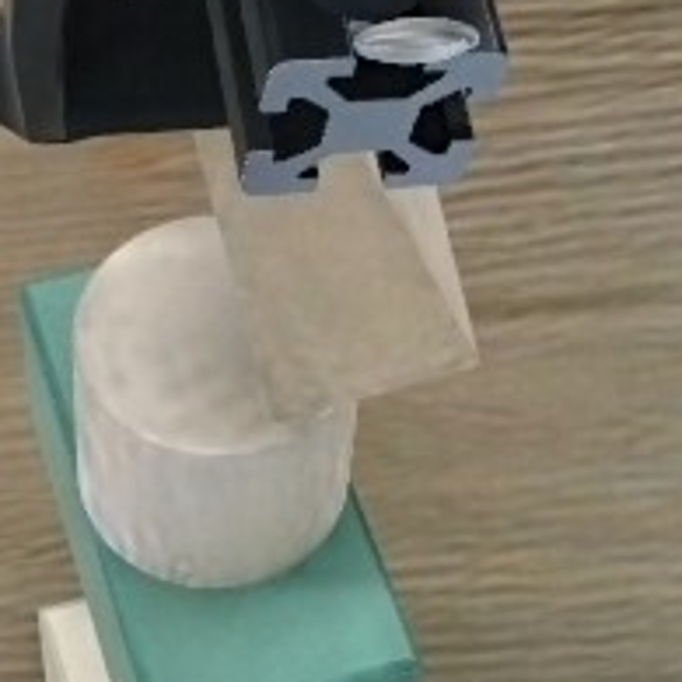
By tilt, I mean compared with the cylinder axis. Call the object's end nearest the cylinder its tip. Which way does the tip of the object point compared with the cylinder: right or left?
Right
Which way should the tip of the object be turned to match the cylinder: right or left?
Left
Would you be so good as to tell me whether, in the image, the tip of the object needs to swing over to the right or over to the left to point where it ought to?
It needs to swing 14° over to the left.
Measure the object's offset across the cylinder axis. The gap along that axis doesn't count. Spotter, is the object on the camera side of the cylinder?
No
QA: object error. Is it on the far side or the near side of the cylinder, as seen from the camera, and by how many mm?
Far side, 3 mm
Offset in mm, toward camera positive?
-3 mm
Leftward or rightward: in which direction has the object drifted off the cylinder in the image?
Rightward
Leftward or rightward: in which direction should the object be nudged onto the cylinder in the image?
Leftward
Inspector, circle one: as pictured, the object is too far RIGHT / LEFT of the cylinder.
Right
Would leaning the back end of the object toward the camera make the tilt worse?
Yes
